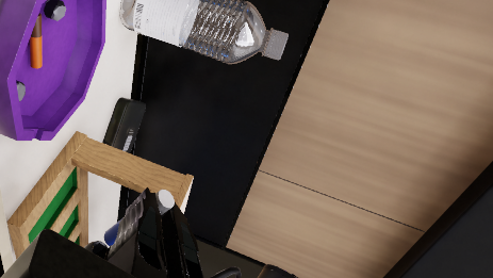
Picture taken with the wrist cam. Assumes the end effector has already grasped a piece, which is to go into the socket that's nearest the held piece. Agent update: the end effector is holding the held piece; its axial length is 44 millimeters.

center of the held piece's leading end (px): x=110, y=239
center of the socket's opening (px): x=101, y=252
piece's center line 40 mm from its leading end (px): x=160, y=202
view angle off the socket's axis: 47°
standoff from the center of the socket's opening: 10 mm
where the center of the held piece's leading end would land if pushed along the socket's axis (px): x=97, y=248
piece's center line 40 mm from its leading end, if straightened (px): x=169, y=199
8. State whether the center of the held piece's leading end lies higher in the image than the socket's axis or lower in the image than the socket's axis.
higher
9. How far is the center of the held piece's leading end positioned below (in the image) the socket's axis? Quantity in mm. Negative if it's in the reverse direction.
-3
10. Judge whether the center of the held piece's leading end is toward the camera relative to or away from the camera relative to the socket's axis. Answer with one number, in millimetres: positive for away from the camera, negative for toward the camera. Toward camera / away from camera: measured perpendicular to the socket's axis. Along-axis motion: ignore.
-1
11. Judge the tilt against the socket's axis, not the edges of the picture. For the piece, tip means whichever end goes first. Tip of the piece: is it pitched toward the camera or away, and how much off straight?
Away, 9°
